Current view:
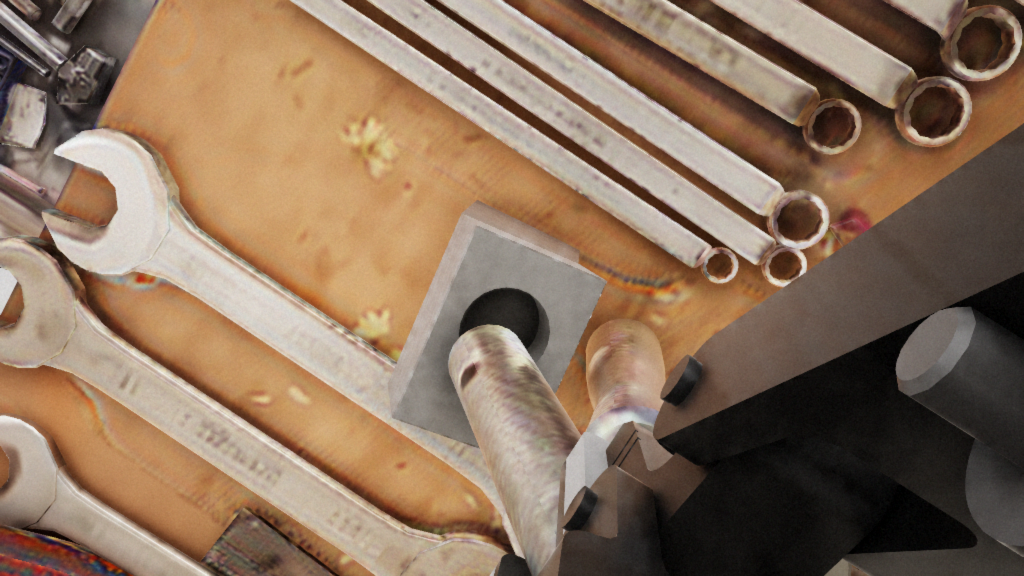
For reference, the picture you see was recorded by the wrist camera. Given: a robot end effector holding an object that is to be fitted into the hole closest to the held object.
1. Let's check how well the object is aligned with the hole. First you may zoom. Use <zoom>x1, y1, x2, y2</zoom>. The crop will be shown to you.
<zoom>310, 190, 610, 490</zoom>
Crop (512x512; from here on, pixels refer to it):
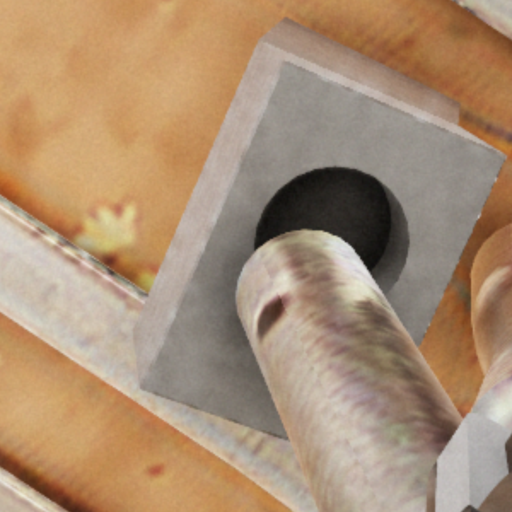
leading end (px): (302, 293)
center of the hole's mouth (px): (332, 244)
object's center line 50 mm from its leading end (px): (389, 461)
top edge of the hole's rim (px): (332, 166)
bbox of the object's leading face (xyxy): [235, 229, 367, 354]
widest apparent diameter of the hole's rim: 158 px
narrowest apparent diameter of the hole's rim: 150 px
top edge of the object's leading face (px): (303, 229)
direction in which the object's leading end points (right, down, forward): [-0.22, -0.29, 0.93]
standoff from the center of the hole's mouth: 5 mm
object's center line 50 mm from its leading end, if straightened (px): (375, 422)
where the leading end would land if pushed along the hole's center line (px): (296, 283)
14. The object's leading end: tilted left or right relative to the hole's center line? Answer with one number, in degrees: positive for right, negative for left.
-2
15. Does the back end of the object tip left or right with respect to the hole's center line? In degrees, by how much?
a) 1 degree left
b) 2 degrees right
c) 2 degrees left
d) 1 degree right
b
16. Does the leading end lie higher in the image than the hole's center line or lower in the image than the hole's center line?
lower
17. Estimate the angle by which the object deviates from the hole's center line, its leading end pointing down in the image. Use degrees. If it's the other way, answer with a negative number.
-6
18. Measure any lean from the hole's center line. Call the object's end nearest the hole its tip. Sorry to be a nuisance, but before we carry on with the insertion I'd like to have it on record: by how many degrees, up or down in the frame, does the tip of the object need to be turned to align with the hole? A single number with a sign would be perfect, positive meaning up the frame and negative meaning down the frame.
-6°
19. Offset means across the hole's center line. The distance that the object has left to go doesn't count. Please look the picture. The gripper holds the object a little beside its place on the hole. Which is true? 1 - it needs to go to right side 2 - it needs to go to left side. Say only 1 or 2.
1
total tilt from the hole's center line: 6 degrees
